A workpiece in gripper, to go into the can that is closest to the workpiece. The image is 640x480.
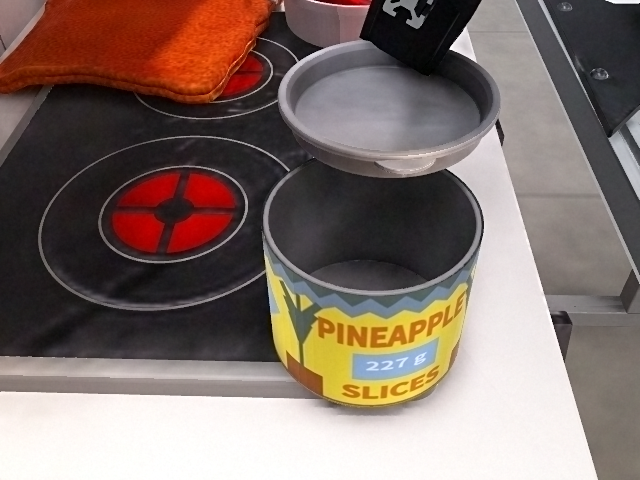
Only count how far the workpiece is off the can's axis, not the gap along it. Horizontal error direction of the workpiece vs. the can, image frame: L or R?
R
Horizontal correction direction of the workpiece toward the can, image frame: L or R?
L
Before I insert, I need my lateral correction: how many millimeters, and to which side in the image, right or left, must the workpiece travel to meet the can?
2.7 mm, left
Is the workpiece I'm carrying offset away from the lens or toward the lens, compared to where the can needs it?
It's offset away from the lens.
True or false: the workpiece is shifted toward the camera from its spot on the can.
False
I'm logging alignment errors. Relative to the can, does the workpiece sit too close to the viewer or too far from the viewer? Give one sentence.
It sits too far from the viewer.
